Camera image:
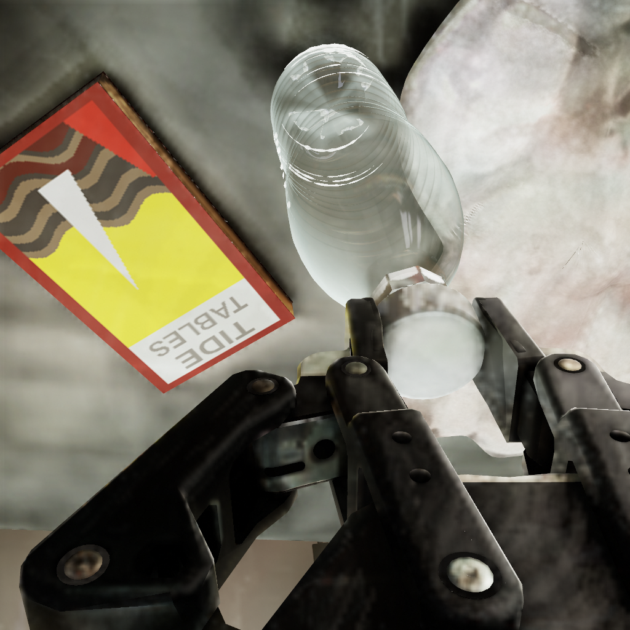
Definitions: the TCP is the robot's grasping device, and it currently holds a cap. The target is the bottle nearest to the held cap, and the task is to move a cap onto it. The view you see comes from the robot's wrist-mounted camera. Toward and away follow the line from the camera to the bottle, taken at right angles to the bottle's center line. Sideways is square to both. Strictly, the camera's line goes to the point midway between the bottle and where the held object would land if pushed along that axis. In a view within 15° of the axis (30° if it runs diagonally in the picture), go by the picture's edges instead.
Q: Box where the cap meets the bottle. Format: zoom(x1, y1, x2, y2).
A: zoom(320, 190, 520, 390)
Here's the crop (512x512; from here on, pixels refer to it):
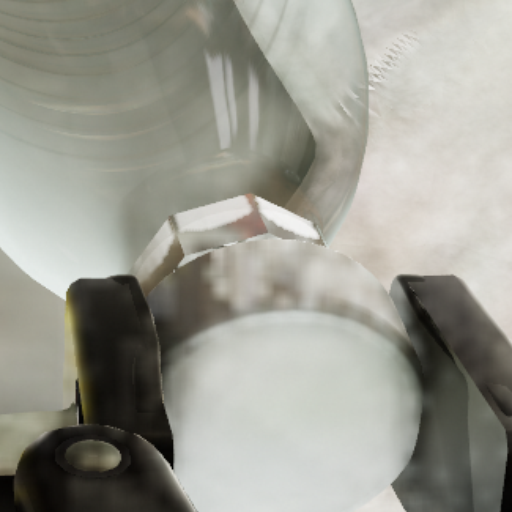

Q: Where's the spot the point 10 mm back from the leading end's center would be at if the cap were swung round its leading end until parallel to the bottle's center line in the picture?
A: (283, 421)

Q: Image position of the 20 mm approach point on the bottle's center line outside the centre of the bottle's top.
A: (286, 436)

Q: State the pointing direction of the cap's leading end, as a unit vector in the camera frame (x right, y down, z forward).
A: [-0.03, -0.55, 0.84]

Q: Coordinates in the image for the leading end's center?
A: (259, 359)

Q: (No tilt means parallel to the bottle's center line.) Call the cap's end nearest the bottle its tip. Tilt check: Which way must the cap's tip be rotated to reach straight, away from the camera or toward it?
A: The tip must be rotated 5° toward the camera.

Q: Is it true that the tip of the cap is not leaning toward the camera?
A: Yes

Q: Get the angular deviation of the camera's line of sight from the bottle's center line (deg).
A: 40°

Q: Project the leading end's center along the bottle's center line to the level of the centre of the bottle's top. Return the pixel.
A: (224, 271)

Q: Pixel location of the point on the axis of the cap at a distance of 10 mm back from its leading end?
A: (276, 417)

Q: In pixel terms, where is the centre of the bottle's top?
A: (242, 323)

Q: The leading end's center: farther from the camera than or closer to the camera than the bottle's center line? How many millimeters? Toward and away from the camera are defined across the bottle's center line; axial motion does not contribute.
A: Closer, 8.0 mm

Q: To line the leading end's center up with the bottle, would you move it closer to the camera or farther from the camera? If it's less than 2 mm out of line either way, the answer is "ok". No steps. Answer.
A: Farther

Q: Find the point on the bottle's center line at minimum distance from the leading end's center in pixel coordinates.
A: (277, 413)

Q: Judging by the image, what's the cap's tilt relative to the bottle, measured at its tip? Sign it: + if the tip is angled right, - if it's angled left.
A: 3°
